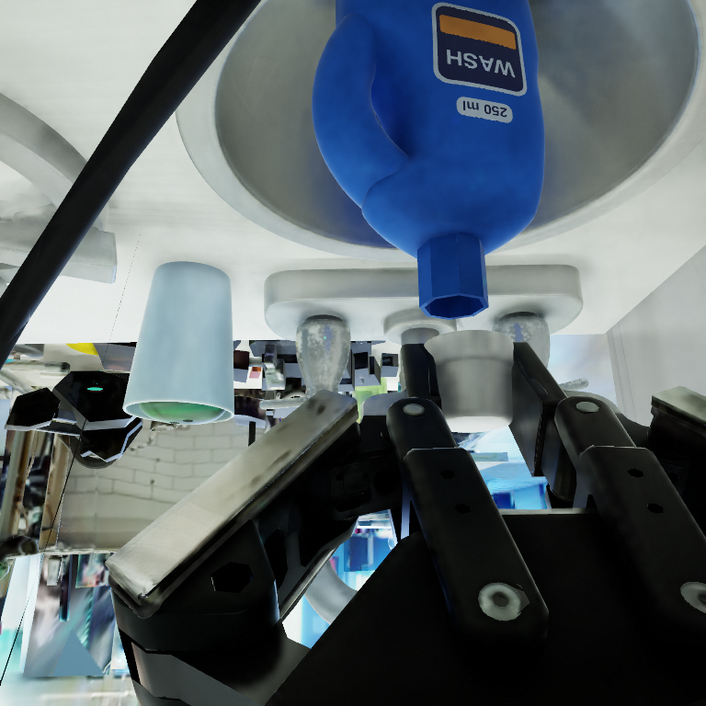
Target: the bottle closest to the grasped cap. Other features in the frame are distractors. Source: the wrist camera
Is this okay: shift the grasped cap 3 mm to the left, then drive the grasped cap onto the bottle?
Yes. It's already straight, so go ahead.
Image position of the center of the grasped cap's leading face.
[467, 346]
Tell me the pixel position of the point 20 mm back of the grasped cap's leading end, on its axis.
[471, 414]
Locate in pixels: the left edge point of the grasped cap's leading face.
[422, 348]
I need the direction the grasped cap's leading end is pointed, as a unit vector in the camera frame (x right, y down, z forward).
[0.00, -0.94, 0.34]
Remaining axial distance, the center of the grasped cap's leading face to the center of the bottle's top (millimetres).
12 mm
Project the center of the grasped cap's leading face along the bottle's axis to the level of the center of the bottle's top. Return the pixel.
[464, 306]
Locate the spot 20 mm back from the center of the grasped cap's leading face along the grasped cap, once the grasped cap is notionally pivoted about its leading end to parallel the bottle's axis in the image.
[472, 414]
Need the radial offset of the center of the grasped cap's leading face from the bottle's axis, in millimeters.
3 mm
